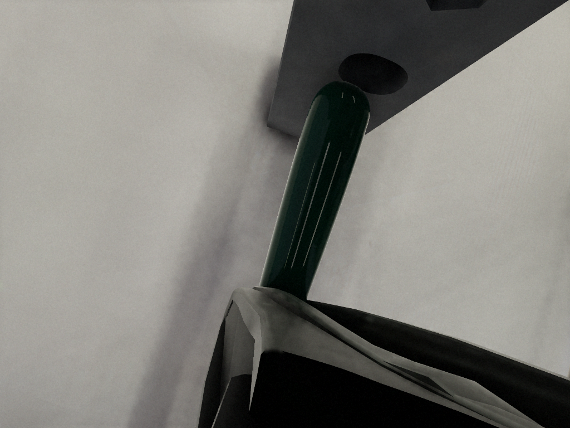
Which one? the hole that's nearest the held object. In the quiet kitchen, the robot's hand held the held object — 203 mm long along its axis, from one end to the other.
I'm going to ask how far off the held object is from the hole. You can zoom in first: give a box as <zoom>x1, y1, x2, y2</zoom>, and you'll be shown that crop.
<zoom>190, 10, 490, 310</zoom>
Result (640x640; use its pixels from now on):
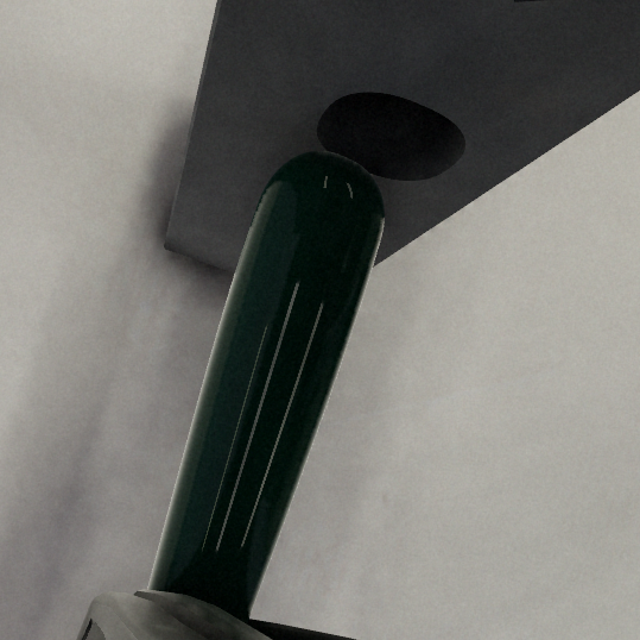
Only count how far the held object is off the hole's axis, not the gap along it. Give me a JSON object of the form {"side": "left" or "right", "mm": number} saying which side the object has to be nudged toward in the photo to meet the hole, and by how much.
{"side": "right", "mm": 5}
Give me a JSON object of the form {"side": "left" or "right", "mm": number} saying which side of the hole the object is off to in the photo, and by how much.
{"side": "left", "mm": 5}
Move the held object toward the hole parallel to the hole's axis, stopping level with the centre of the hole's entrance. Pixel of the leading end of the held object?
(343, 140)
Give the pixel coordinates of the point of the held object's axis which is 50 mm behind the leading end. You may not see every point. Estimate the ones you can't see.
(212, 554)
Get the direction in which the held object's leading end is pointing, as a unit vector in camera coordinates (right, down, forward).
[0.30, -0.95, -0.02]
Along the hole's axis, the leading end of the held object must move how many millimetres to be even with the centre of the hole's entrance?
3 mm
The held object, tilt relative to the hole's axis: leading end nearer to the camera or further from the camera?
nearer
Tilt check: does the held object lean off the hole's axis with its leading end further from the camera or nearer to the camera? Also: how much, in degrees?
nearer, 3 deg
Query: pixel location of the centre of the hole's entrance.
(388, 141)
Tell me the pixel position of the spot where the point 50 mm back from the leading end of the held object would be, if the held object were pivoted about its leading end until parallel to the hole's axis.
(228, 563)
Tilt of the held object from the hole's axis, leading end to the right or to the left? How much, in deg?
right, 3 deg
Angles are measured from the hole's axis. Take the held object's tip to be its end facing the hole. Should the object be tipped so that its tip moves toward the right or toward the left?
Its tip should move toward the left.
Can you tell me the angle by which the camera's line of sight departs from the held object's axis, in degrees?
61 deg
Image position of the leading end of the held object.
(337, 161)
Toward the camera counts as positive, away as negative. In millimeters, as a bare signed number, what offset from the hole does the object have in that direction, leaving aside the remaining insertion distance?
-1
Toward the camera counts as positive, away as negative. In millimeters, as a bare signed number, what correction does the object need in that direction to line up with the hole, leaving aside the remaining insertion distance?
1
